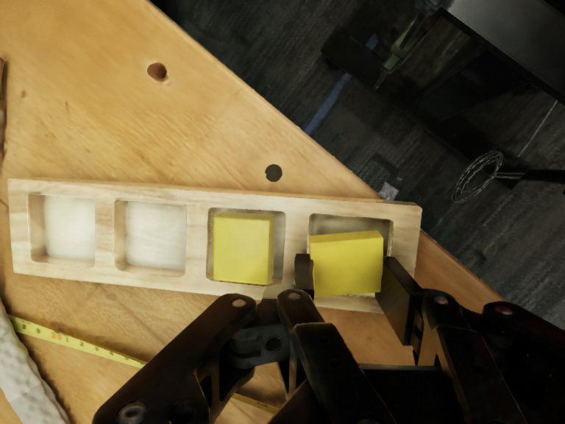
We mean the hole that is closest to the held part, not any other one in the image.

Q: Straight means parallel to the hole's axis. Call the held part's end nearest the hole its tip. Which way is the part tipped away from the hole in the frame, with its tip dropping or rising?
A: rising

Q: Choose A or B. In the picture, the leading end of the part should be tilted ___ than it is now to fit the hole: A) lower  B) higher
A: A

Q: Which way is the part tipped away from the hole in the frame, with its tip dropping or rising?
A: rising

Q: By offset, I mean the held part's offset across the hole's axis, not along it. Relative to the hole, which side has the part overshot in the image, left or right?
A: Left

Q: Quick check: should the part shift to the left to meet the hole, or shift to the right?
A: It should shift to the right.

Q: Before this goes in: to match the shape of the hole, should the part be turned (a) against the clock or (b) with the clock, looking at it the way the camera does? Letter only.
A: b

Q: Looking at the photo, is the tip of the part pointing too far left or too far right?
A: It's pointing too far left.

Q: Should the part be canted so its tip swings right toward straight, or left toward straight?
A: Right

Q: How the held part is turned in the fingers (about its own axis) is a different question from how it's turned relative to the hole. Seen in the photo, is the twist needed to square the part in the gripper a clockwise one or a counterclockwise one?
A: It's a clockwise twist.

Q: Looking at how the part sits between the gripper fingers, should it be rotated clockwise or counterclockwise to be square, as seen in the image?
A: Clockwise
